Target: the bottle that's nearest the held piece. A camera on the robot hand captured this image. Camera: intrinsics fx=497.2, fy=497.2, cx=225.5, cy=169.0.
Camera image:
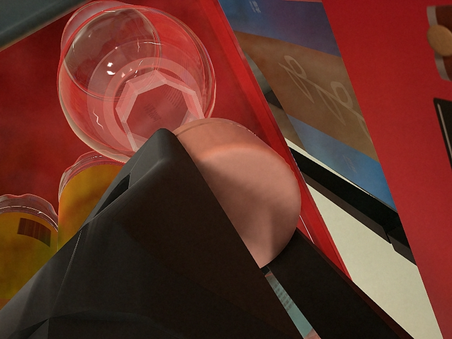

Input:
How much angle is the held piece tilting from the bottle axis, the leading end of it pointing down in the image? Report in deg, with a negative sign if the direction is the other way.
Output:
0

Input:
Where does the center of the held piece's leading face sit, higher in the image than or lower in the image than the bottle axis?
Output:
lower

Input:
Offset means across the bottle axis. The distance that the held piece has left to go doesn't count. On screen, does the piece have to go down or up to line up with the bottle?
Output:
Up
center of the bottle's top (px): (164, 121)
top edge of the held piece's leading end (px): (208, 117)
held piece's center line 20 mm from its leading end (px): (235, 215)
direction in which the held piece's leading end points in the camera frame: [-0.28, -0.32, 0.91]
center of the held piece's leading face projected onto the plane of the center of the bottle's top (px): (180, 141)
